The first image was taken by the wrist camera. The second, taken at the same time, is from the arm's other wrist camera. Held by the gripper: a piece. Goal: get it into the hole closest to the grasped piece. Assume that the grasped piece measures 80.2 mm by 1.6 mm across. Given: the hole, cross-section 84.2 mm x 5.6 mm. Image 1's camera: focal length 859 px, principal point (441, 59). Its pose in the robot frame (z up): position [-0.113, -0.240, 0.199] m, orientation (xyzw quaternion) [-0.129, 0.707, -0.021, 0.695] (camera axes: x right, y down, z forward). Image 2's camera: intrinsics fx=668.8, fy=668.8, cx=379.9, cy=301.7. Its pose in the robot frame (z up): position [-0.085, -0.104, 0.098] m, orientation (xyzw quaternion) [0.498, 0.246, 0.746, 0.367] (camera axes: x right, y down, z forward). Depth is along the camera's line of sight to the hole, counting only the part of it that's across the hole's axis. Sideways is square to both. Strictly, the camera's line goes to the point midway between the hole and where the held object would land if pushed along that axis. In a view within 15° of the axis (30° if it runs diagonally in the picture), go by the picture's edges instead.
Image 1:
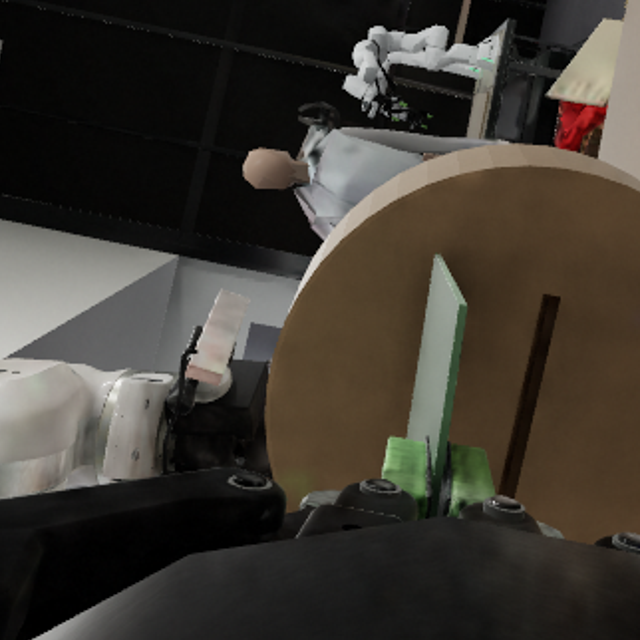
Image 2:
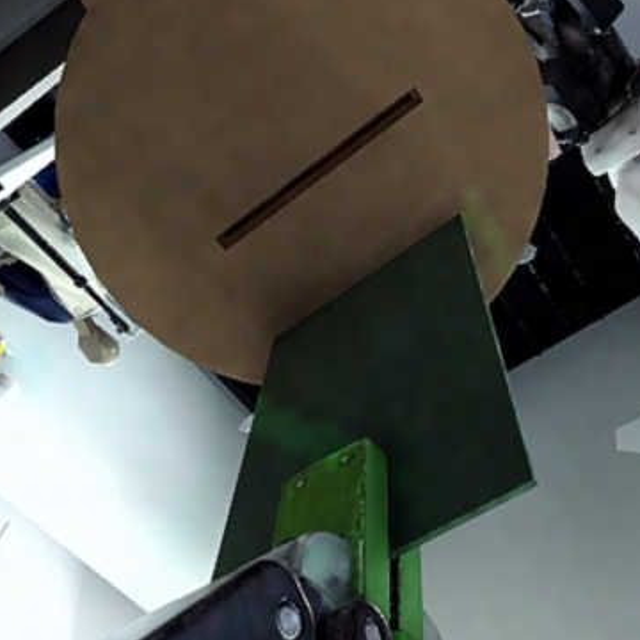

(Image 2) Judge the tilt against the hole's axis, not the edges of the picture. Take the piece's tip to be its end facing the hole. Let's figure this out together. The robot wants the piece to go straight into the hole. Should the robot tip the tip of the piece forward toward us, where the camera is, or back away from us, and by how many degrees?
Back away from us, 3 degrees.
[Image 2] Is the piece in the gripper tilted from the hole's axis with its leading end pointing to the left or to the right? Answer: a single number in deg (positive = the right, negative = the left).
+13
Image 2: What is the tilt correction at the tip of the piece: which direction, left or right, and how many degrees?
Left, 13°
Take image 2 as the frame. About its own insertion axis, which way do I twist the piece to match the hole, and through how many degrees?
Clockwise, through 3 degrees.
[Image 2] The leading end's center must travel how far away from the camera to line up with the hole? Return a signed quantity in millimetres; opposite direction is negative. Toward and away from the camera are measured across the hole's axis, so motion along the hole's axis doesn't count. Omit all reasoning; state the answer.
-38
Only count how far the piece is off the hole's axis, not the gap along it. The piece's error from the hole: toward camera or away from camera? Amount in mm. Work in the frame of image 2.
Away from camera, 38 mm.
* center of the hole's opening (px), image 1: (523, 420)
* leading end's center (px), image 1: (417, 386)
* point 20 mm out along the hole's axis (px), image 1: (531, 454)
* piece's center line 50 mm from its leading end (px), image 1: (419, 433)
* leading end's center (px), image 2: (363, 280)
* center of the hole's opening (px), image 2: (318, 170)
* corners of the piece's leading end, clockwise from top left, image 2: (274, 338), (459, 212), (462, 216), (276, 341)
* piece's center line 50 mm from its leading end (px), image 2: (359, 363)
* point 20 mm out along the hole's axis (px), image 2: (325, 180)
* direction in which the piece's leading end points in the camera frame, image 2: [0.00, -0.49, 0.87]
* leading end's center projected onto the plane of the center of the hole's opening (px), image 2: (358, 269)
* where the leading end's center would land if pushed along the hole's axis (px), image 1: (417, 368)
